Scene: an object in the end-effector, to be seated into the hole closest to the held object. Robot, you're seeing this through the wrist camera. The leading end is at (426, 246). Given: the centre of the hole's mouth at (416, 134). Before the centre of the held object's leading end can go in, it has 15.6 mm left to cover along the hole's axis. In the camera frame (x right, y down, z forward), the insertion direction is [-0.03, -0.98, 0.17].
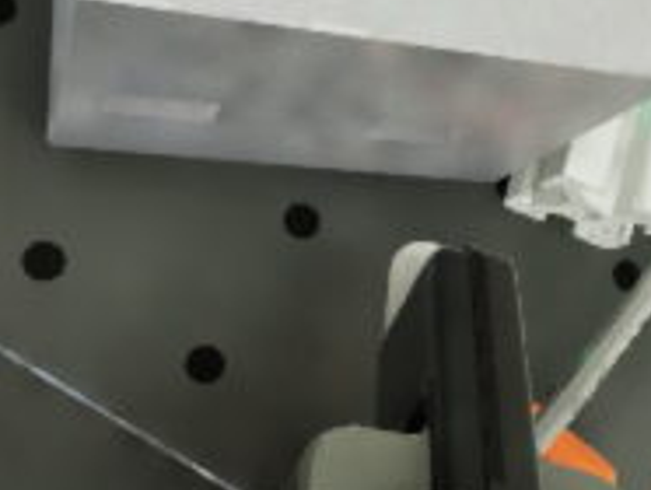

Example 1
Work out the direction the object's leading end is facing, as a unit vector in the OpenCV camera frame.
[0.07, -0.94, 0.33]

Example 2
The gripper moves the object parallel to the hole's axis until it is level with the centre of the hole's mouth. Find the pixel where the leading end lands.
(424, 132)

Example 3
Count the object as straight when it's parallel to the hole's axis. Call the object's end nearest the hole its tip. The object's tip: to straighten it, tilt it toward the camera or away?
Toward, by 9°.

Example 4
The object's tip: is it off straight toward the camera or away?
Away, by 9°.

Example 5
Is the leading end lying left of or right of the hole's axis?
Right

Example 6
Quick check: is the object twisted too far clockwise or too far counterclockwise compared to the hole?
counterclockwise

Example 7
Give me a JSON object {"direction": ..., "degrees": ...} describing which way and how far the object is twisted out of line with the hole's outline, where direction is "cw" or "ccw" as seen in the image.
{"direction": "ccw", "degrees": 23}

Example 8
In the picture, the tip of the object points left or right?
right

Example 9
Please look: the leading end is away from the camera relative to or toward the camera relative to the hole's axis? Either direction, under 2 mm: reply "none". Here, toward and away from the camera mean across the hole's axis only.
none
